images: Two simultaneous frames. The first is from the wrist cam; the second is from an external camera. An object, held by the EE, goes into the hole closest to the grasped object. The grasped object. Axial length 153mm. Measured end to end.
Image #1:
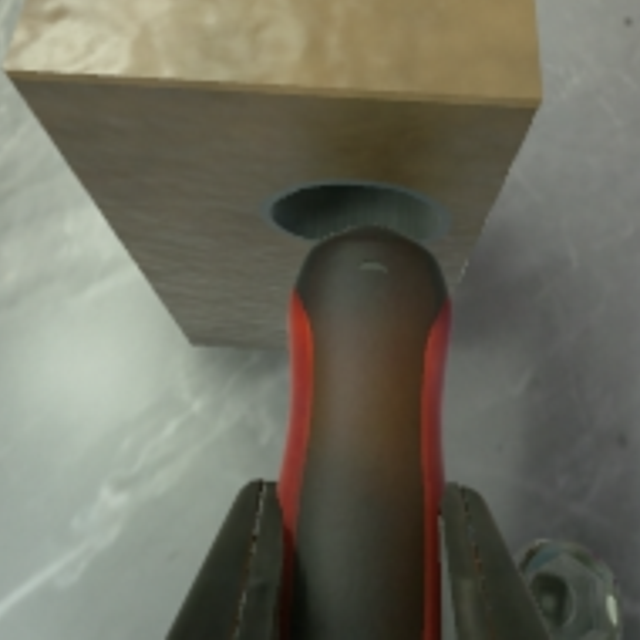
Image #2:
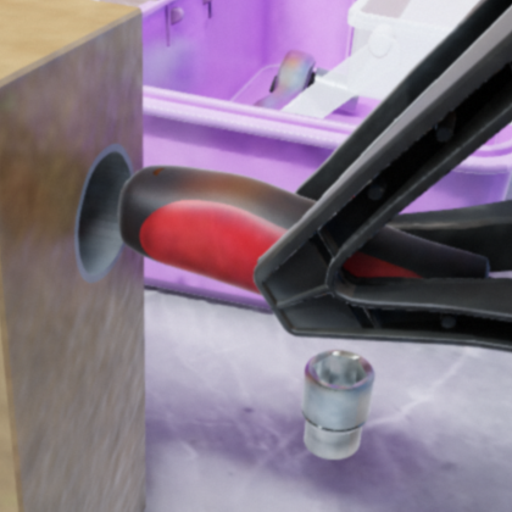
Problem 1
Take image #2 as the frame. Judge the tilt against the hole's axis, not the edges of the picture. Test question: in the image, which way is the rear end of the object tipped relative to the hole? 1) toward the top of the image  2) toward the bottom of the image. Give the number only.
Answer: 2
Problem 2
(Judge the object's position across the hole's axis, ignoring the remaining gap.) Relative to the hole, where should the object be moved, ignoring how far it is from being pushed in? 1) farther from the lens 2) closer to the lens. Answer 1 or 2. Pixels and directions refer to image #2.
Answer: 2
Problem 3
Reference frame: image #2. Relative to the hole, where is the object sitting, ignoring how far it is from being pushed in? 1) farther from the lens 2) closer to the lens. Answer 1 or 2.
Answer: 1
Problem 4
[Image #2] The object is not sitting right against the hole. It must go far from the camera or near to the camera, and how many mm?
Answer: Near to the camera, by 1 mm.
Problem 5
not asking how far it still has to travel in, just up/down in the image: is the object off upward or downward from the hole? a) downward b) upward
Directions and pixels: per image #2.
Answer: b
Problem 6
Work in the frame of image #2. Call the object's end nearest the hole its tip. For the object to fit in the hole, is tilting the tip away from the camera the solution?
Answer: Yes
